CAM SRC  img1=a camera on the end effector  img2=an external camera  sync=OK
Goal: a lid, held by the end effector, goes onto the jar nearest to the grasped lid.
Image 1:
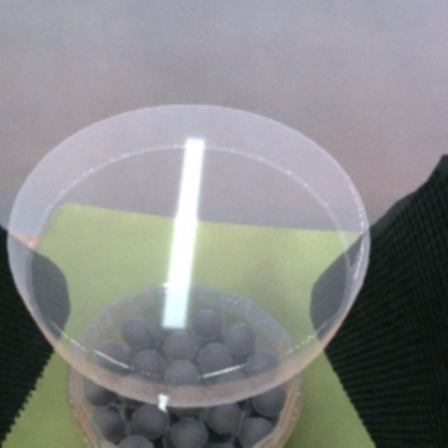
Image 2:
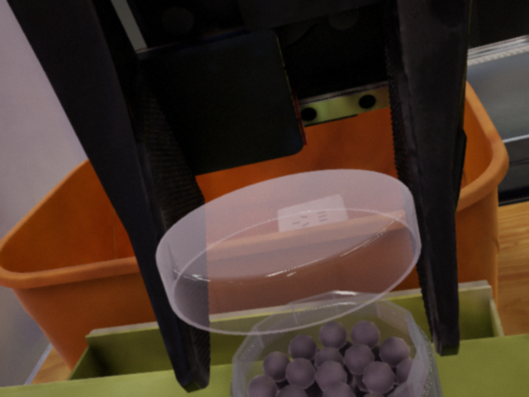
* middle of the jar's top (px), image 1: (184, 366)
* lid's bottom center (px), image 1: (188, 247)
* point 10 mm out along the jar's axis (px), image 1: (185, 346)
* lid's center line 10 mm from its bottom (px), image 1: (188, 210)
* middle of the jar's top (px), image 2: (323, 350)
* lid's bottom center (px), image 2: (291, 260)
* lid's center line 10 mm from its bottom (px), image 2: (282, 222)
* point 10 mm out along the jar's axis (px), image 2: (315, 322)
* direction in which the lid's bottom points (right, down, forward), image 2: [0.24, 0.92, 0.32]
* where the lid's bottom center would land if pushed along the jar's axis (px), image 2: (324, 369)
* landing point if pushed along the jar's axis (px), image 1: (185, 341)
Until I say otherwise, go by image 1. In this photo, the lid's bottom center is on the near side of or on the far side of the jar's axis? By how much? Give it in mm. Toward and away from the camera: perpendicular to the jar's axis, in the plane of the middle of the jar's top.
far side, 7 mm
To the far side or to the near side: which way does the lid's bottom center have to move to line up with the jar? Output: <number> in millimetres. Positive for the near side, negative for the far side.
7
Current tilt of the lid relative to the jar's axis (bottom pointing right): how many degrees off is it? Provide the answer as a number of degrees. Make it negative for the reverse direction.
1
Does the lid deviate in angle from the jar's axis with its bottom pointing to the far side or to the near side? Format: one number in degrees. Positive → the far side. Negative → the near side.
6
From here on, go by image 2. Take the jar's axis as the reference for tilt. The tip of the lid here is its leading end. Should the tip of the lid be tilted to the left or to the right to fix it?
The tip should be tilted to the right.
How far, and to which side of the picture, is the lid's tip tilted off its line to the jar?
2° to the left
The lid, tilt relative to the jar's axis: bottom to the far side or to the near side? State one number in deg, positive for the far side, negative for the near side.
-6
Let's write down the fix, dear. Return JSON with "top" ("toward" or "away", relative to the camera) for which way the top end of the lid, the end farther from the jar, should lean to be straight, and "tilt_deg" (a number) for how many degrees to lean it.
{"top": "toward", "tilt_deg": 6}
